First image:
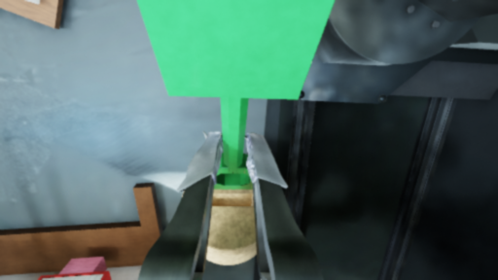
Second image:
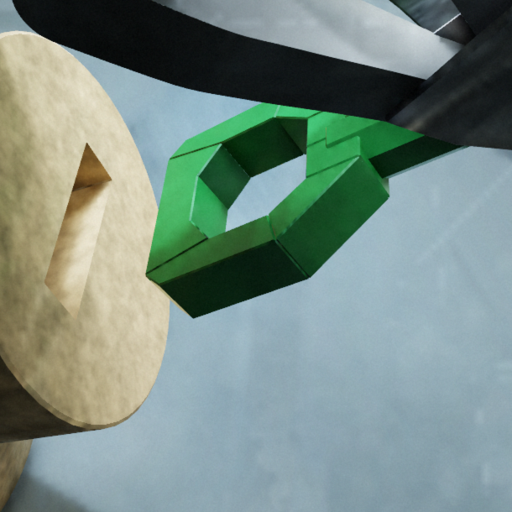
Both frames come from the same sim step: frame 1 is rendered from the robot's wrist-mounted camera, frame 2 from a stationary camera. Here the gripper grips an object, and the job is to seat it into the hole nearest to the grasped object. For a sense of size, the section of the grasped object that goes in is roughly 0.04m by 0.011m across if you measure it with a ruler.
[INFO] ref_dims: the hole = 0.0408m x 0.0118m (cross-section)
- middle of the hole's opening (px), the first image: (229, 199)
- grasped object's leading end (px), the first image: (232, 183)
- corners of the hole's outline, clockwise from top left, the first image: (206, 193), (252, 193), (253, 206), (205, 206)
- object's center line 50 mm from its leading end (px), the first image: (233, 155)
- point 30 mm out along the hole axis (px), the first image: (229, 181)
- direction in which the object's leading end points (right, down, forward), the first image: [-0.07, 0.51, 0.86]
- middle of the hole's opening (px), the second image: (81, 225)
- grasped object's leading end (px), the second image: (173, 230)
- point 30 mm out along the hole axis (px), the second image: (214, 190)
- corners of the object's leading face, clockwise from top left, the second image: (168, 154), (198, 188), (178, 315), (142, 281)
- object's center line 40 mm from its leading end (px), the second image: (357, 152)
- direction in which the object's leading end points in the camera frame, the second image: [-0.78, 0.33, 0.54]
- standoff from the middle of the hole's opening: 19.1 mm
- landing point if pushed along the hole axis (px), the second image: (91, 250)
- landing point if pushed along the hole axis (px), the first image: (232, 194)
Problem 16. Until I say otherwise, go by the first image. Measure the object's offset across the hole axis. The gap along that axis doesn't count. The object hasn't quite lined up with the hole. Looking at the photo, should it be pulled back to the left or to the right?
It should be pulled back to the left.
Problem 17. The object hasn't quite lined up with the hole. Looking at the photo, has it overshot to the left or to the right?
It has overshot to the right.
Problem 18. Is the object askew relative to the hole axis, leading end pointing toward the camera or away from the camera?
away
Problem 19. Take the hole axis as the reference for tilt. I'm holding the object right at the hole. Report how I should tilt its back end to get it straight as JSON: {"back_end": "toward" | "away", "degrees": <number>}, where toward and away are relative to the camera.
{"back_end": "away", "degrees": 11}
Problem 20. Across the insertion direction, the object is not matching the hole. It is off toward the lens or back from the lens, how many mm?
Back from the lens, 5.1 mm.
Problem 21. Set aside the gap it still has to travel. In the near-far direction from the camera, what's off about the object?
It's too far from the camera.
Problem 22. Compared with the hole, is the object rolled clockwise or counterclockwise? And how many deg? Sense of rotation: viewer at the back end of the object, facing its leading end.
0°
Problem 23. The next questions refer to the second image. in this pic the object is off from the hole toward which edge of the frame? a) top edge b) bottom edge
b
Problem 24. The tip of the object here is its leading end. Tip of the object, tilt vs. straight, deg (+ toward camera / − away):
-7°
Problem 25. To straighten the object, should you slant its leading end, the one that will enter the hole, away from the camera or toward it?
toward
